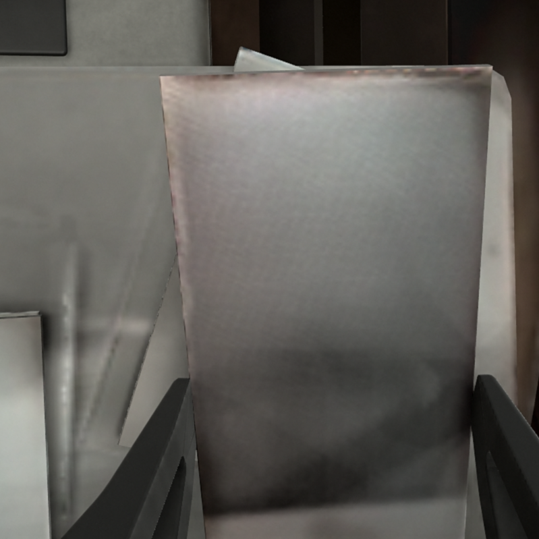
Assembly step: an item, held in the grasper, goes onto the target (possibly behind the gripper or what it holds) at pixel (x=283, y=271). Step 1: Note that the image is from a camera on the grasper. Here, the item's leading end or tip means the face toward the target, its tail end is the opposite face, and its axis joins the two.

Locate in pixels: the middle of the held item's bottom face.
(332, 339)
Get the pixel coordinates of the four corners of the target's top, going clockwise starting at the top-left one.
(239, 45), (434, 114), (326, 487), (115, 445)
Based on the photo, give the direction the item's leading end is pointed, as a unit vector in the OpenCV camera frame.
[-0.08, -0.32, 0.94]
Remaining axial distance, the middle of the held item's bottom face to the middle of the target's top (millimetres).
Can't tell exactly when looking along the axis: probably 48 to 68 mm. A side view would help.
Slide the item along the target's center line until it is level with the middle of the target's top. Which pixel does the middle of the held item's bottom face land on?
(288, 298)
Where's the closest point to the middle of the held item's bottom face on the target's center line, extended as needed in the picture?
(326, 303)
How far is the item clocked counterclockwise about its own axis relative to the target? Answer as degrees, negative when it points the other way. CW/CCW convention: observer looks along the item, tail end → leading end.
+21
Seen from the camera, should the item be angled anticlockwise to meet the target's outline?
No
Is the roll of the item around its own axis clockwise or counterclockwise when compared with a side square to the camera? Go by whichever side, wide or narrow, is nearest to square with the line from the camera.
clockwise
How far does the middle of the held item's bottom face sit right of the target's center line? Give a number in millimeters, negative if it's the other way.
+1.4
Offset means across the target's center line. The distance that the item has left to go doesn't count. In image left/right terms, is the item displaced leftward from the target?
No
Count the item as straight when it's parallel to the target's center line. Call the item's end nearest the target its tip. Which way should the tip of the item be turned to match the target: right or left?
Left
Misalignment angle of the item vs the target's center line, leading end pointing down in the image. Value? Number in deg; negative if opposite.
-18
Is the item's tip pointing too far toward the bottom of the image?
No
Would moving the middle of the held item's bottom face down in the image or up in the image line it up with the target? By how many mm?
up, 7.8 mm
